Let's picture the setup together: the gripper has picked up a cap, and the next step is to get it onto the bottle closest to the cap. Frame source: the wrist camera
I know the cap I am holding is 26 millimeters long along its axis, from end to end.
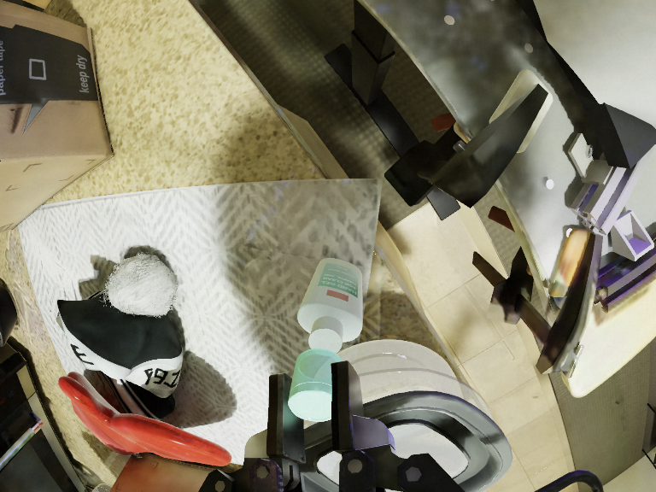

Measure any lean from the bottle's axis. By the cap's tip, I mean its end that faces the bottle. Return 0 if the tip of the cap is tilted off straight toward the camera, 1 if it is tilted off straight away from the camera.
0
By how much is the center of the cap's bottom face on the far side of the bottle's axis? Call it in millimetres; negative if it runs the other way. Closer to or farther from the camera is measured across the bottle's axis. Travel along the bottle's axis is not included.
0.0
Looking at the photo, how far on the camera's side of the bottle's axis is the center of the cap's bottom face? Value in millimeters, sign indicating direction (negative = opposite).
0.0
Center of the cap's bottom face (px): [319, 365]
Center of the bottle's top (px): [325, 342]
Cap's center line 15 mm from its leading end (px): [317, 388]
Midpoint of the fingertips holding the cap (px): [315, 375]
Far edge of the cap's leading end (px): [316, 380]
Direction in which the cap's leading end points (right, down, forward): [0.05, -0.40, 0.91]
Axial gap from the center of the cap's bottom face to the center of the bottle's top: 19.4 mm
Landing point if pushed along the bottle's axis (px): [324, 342]
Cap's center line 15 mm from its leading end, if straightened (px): [315, 385]
